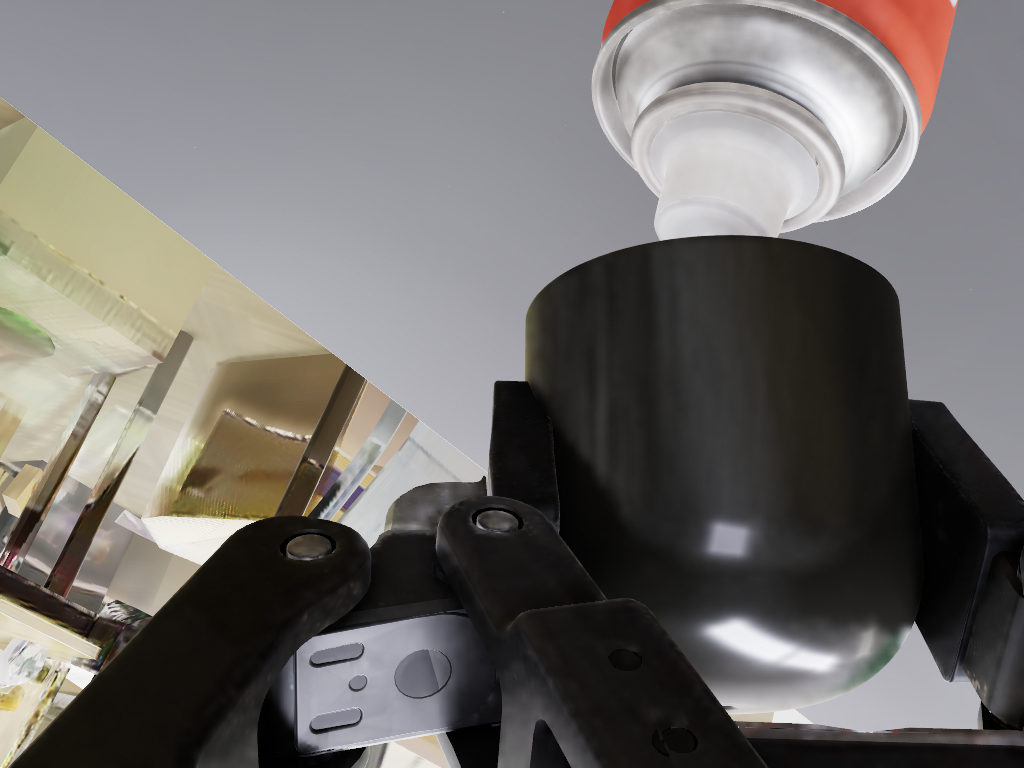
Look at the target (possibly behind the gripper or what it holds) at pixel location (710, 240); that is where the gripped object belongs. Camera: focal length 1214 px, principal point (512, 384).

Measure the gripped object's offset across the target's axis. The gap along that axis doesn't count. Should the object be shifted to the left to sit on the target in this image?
Yes
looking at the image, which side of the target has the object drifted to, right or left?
right
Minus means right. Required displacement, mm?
3.2 mm
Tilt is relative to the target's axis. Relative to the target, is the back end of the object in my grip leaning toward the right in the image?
Yes
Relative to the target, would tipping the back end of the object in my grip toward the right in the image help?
No
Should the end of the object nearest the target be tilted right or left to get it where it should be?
right
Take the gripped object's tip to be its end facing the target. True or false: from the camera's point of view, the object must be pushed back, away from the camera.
False
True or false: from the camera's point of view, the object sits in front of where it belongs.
False
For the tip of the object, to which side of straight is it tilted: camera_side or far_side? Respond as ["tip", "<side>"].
["tip", "camera_side"]
